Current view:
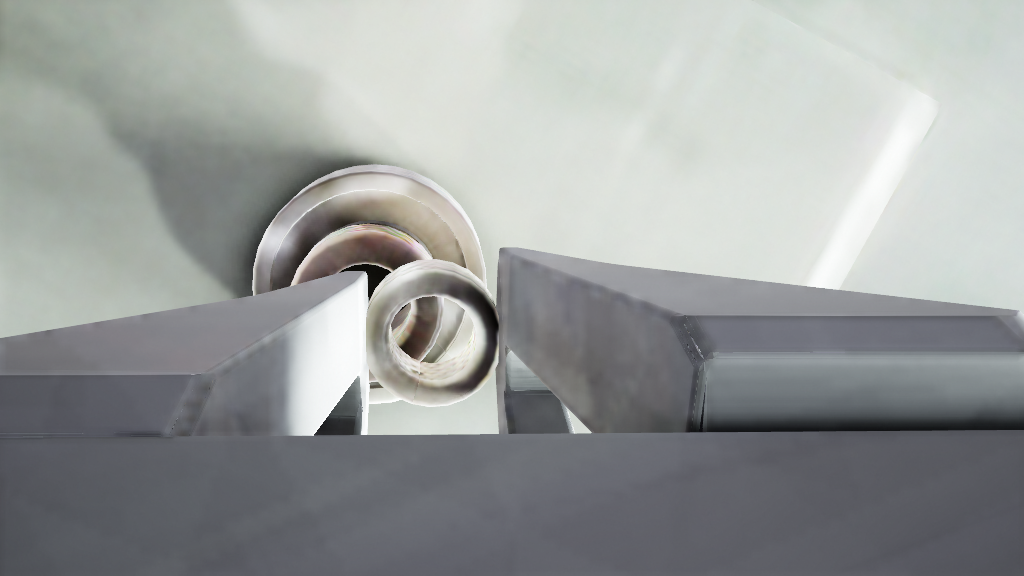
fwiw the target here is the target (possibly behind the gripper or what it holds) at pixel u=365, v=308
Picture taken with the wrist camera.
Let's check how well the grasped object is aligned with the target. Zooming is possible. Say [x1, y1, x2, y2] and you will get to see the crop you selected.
[70, 26, 620, 576]
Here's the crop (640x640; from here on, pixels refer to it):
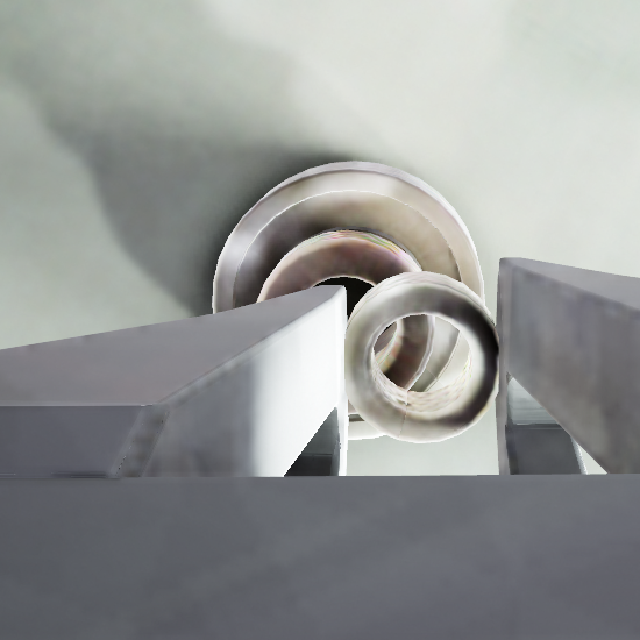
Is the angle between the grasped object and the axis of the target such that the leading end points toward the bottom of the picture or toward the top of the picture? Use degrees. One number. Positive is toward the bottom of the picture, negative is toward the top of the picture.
0.4
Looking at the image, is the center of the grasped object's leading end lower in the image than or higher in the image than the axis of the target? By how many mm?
Lower, 1.5 mm
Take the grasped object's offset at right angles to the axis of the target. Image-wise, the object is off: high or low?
Low
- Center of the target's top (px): x=344, y=329
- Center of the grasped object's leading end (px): x=421, y=345
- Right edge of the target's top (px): x=436, y=327
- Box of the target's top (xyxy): [252, 240, 435, 416]
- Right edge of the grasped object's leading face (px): x=498, y=344
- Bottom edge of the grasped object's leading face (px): x=422, y=420
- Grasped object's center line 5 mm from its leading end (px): x=421, y=356
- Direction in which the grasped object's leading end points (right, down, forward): [-0.08, -0.19, 0.98]
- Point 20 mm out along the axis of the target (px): x=330, y=377
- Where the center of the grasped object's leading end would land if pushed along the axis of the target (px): x=421, y=341
